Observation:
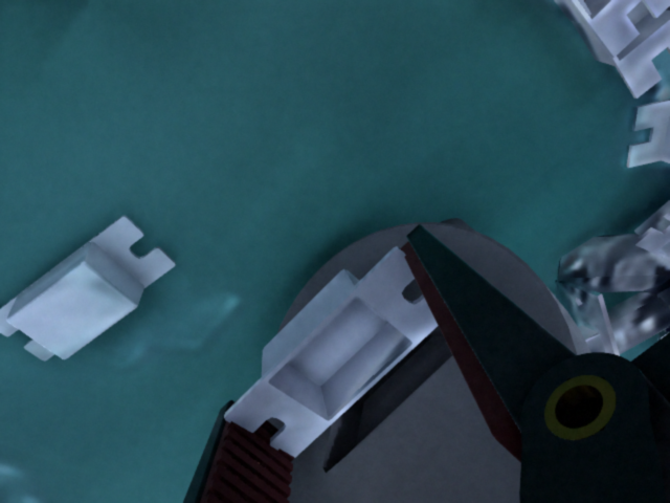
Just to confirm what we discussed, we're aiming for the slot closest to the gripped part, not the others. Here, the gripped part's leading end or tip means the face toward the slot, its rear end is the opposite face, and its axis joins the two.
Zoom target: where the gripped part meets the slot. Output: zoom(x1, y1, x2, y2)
zoom(230, 120, 590, 480)
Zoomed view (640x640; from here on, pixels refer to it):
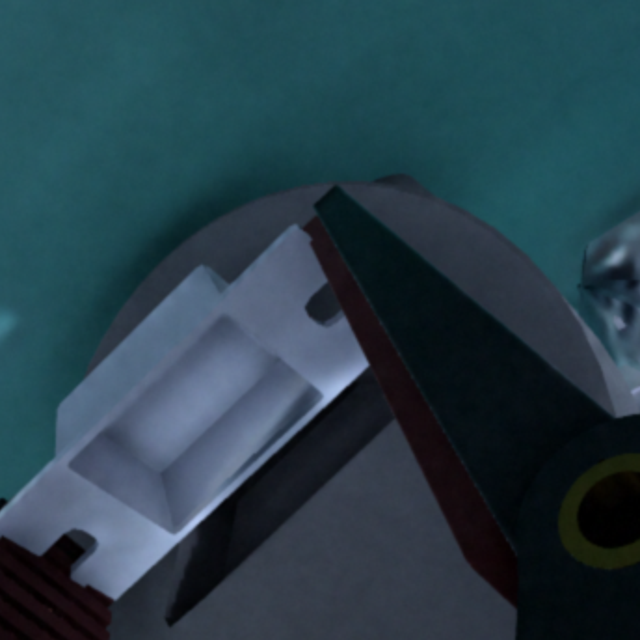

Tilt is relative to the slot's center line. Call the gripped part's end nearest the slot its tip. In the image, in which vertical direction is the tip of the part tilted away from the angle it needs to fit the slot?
Down

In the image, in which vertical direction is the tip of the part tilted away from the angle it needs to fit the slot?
Down

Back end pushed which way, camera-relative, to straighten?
Toward the camera.

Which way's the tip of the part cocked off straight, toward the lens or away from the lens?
Toward

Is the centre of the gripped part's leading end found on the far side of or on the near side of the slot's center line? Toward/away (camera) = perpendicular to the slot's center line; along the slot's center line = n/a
far side

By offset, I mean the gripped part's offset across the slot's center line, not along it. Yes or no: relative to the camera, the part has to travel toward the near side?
Yes

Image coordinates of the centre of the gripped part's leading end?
(244, 444)

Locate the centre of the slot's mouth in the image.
(278, 463)

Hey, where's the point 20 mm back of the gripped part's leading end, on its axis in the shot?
(152, 372)

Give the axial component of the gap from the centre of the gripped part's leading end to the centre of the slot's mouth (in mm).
8.5 mm

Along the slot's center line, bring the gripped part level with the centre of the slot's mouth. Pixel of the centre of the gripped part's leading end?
(272, 454)
